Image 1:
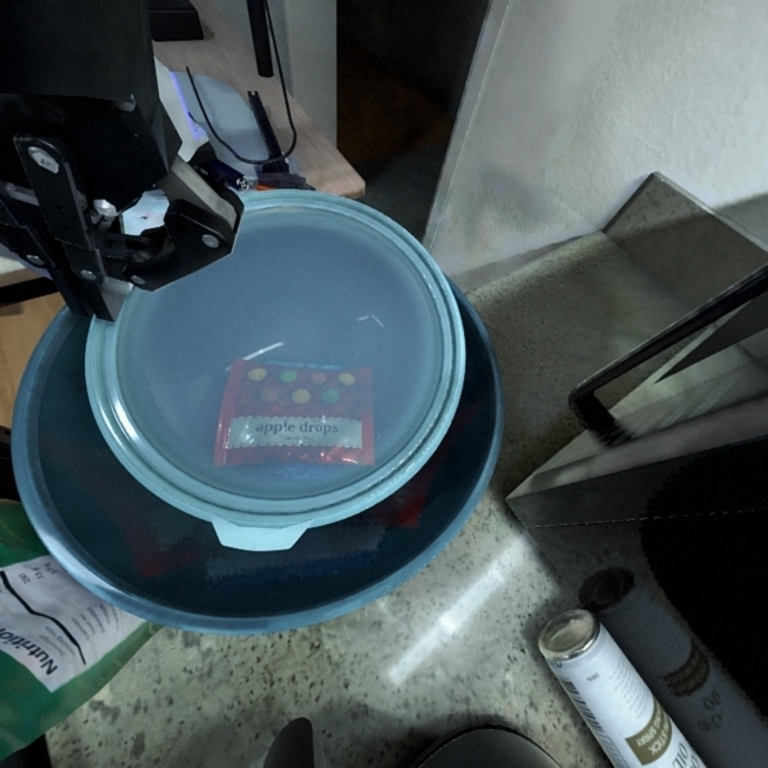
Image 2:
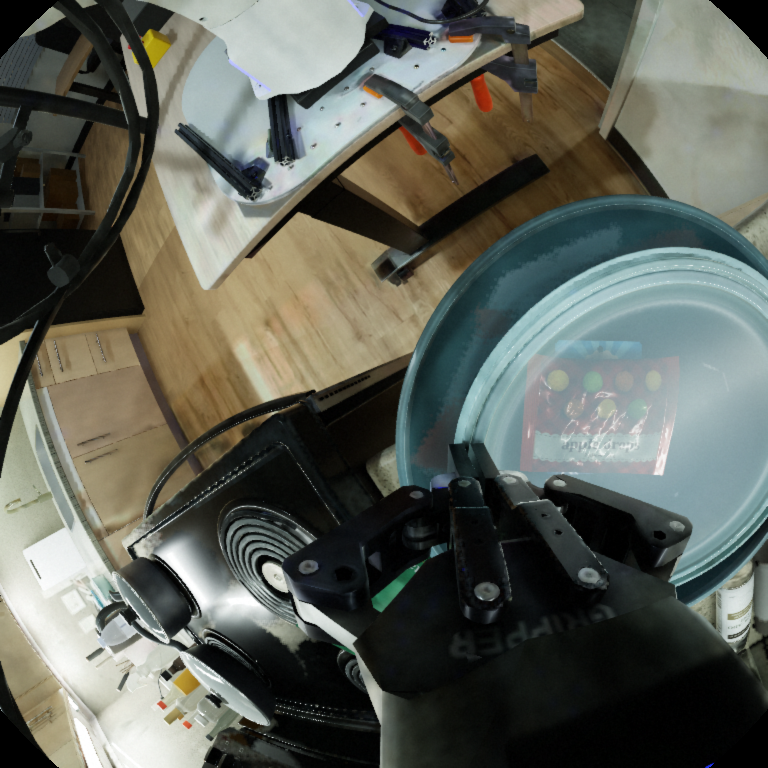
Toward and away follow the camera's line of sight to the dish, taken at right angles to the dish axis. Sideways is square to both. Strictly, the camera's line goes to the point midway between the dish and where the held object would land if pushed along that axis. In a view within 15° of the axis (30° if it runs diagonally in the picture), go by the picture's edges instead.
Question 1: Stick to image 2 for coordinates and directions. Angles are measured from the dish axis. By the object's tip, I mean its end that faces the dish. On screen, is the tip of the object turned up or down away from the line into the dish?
up

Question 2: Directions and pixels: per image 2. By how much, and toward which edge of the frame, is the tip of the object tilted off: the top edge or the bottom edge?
7° toward the top edge

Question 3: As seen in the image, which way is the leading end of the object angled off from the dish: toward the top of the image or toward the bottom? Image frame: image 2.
top
